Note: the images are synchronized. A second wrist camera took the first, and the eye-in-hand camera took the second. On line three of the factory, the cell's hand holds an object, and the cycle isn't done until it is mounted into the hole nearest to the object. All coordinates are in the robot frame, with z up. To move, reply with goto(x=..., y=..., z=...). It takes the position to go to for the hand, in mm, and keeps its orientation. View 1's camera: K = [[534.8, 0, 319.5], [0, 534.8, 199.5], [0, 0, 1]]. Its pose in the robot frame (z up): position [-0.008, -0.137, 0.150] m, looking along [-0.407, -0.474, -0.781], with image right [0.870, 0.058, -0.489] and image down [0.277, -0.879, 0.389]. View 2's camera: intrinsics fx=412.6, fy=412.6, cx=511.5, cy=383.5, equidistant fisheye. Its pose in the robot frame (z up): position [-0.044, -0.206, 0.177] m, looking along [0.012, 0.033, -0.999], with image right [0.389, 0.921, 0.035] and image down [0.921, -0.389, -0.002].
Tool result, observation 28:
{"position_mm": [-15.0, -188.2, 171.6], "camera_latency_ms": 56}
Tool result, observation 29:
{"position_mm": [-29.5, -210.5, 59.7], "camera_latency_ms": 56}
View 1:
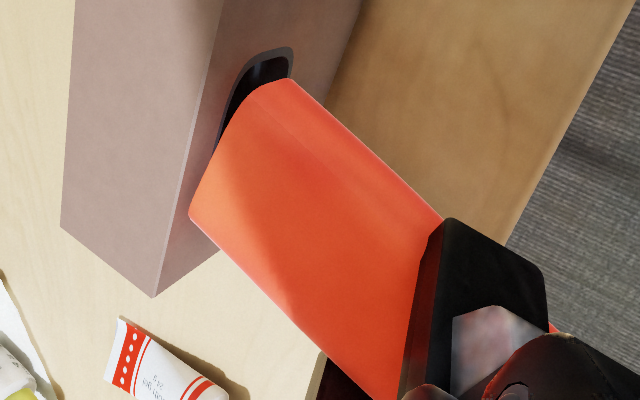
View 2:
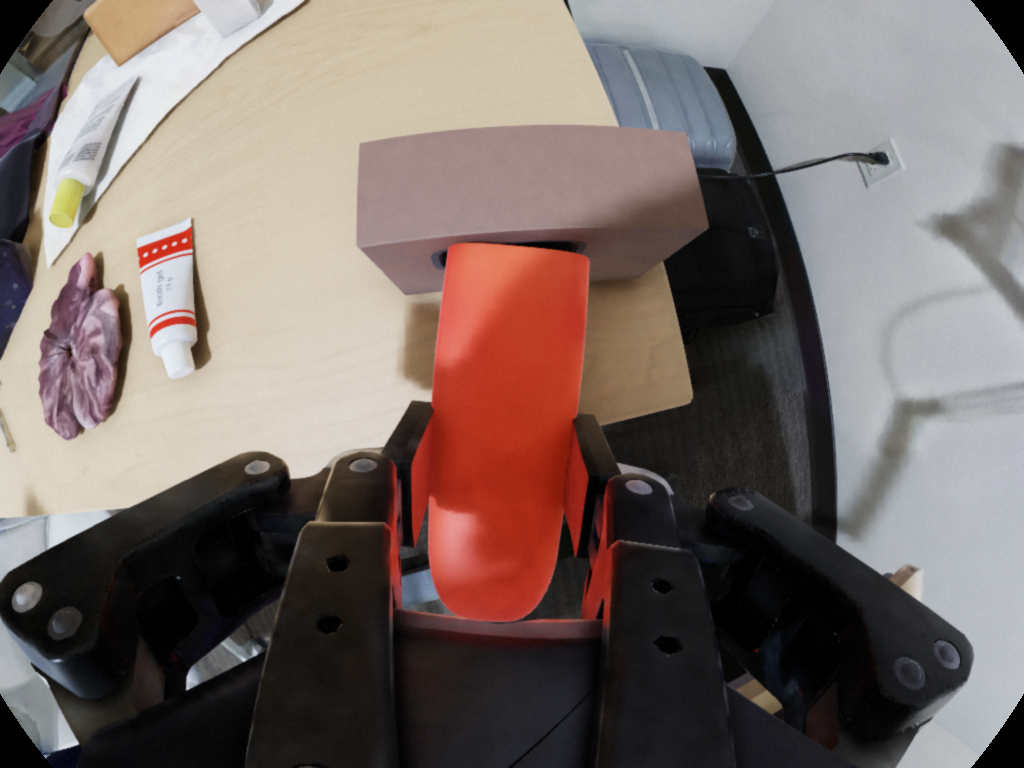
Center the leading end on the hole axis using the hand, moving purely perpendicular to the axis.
goto(x=-30.2, y=-212.7, z=51.1)

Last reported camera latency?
56 ms

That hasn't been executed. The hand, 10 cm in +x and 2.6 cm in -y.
goto(x=70.5, y=-236.5, z=59.7)
